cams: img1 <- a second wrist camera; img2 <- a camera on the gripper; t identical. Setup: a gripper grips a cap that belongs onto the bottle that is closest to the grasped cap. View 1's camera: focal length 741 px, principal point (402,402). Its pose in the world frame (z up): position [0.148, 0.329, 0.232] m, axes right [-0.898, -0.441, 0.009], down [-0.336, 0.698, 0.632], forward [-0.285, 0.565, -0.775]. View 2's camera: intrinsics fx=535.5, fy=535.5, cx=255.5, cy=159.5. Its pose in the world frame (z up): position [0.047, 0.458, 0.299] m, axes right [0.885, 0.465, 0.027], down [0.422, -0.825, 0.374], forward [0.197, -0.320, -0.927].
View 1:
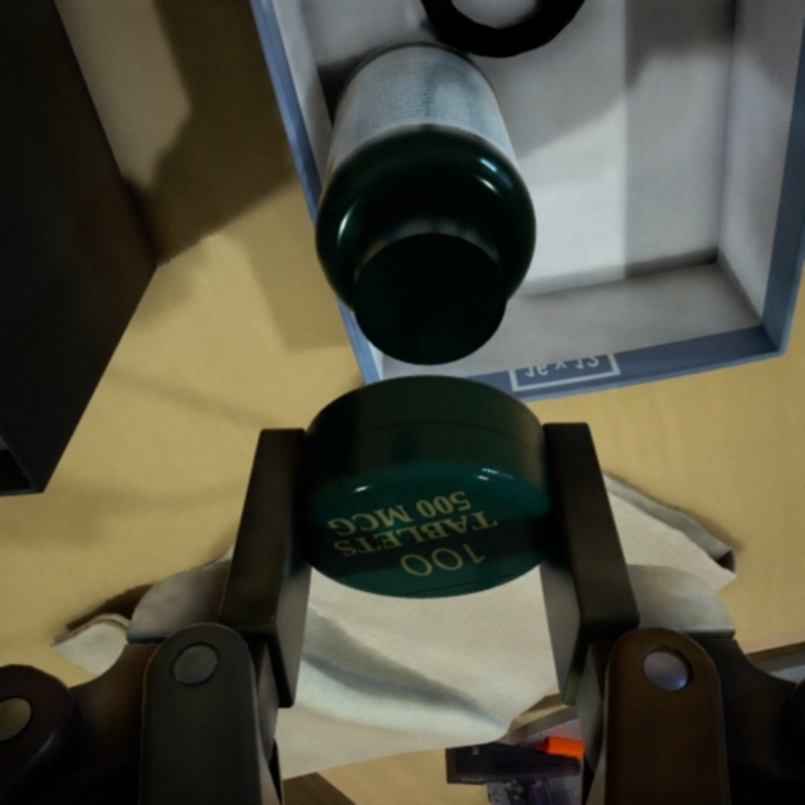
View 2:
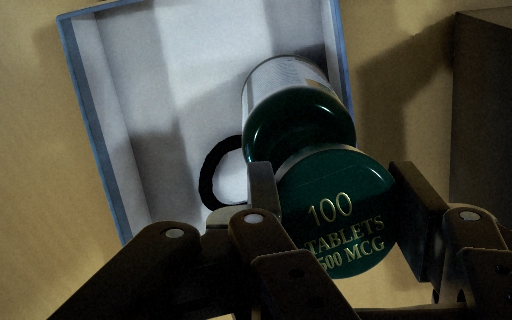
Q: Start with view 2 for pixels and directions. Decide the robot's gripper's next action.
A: Tilt the cap's back end 4° to the left and 12° further from the camera, pivoting on its leading end. Move the cap 3.6 mm to the left and 3.0 mm further from the camera. Then push it straight on.
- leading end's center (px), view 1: (423,450)
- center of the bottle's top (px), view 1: (429,303)
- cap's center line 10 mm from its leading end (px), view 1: (425,503)
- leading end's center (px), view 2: (327,202)
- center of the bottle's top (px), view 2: (306,167)
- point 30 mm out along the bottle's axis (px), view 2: (316,200)
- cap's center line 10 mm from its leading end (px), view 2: (333,210)
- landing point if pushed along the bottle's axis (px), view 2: (312,157)
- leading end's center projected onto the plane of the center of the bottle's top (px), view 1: (417,320)
